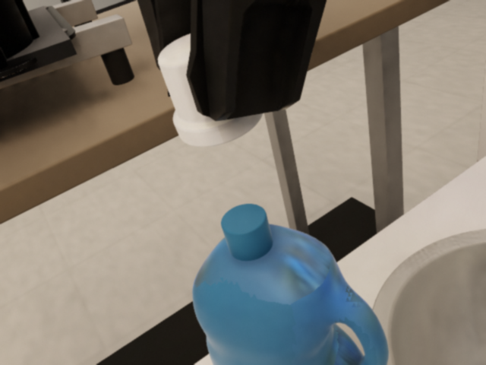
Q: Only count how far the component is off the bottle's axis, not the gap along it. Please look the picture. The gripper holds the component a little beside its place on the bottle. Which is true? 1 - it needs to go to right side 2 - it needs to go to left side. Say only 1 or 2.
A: 2
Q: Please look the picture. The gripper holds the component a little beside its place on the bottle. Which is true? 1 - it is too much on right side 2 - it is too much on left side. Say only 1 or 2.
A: 1
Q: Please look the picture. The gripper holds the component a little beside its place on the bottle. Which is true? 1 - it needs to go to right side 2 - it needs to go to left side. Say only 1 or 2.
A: 2
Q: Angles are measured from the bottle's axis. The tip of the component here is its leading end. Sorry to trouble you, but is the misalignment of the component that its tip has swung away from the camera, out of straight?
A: Yes
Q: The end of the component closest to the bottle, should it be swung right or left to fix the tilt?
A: It should be swung left.
